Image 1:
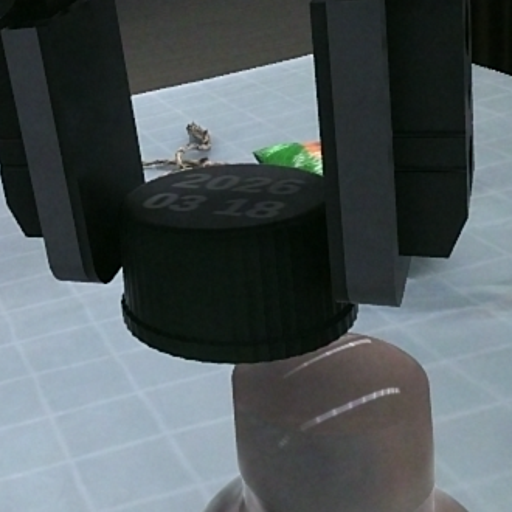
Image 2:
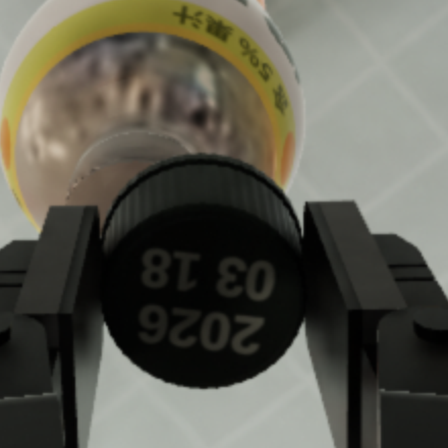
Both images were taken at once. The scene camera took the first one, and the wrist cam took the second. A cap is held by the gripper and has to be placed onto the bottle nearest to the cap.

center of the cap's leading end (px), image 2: (201, 245)
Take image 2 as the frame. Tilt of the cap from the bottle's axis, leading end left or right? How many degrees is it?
left, 0.4 degrees
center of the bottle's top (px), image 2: (136, 234)
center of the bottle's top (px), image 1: (326, 378)
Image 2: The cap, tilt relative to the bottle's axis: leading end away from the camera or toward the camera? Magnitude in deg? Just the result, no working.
toward, 3.6 degrees
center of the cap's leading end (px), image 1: (236, 309)
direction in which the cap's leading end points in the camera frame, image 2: [0.04, -0.27, 0.96]
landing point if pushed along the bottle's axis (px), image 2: (199, 217)
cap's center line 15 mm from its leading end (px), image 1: (226, 206)
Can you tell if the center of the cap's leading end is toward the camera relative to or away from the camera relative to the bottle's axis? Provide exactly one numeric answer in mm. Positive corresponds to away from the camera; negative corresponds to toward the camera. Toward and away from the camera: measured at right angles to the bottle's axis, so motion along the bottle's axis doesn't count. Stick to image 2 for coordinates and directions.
-3.3
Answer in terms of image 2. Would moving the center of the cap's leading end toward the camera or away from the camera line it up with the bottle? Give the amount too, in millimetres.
away, 3.3 mm
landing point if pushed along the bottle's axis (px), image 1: (244, 378)
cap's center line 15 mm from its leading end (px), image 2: (203, 296)
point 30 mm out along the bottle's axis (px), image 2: (127, 322)
